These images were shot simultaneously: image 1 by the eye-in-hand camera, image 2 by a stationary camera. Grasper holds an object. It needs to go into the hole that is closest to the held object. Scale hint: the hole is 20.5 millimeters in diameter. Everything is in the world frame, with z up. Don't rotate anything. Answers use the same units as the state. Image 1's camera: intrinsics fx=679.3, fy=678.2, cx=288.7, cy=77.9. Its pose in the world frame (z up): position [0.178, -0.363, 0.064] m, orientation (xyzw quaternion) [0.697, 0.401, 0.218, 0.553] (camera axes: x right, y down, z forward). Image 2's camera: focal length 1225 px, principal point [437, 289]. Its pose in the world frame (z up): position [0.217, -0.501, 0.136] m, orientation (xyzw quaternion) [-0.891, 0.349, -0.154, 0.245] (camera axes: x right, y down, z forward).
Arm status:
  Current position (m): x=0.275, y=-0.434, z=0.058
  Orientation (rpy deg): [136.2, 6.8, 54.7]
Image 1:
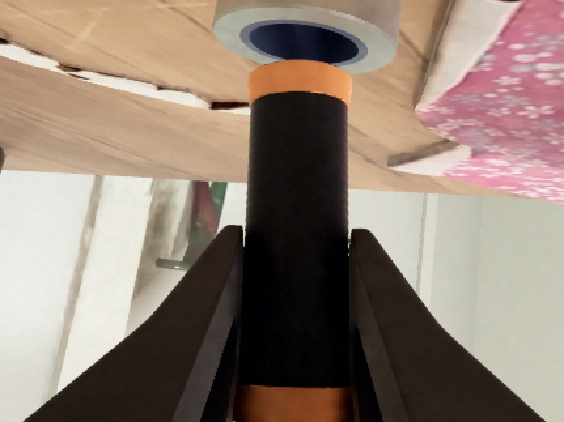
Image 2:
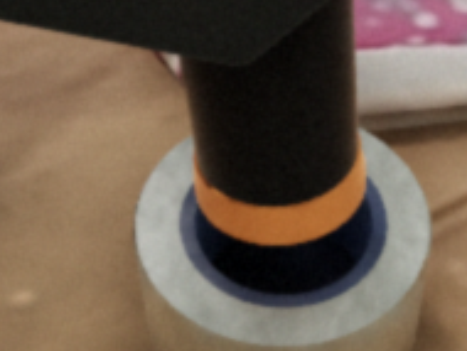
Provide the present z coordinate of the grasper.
0.058

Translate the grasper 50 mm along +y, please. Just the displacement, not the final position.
x=0.000, y=0.050, z=0.000

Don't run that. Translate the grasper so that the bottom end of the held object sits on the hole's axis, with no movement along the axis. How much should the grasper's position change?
x=0.000, y=0.000, z=0.000
